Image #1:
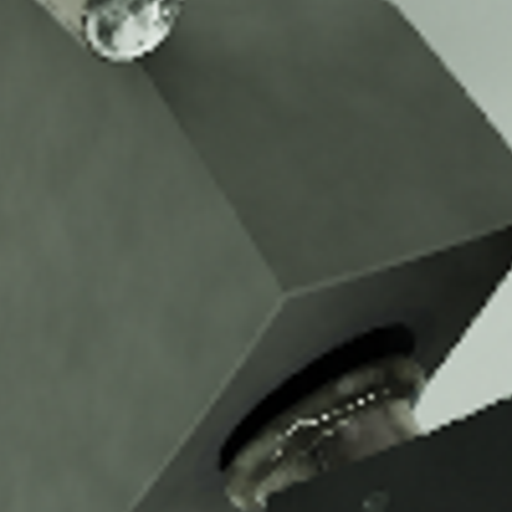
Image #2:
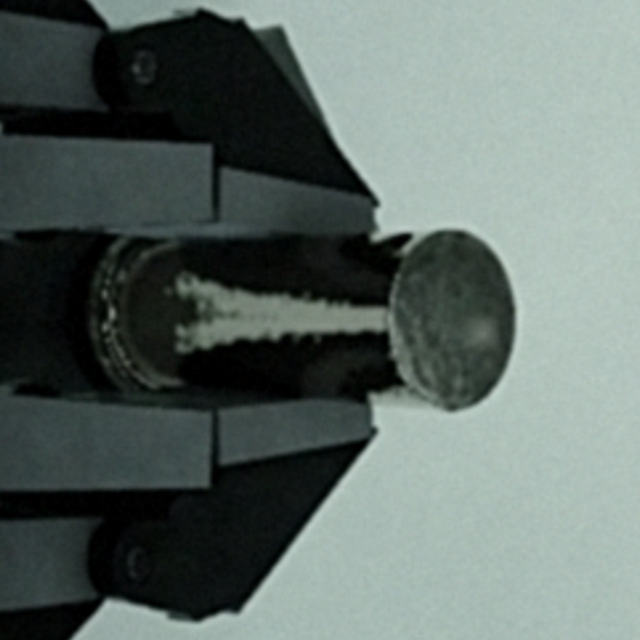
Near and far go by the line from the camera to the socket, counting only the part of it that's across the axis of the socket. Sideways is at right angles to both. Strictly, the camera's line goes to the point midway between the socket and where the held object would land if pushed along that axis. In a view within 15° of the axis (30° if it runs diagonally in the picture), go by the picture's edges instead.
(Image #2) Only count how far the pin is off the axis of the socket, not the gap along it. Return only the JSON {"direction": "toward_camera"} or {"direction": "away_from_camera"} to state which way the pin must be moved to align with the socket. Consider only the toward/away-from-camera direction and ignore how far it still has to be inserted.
{"direction": "toward_camera"}

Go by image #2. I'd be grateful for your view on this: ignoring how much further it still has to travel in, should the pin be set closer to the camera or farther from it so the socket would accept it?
closer

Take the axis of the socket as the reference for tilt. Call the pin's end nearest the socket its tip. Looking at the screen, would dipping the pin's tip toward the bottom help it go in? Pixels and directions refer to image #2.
No

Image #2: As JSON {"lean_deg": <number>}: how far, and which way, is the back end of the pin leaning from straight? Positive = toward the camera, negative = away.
{"lean_deg": -2}
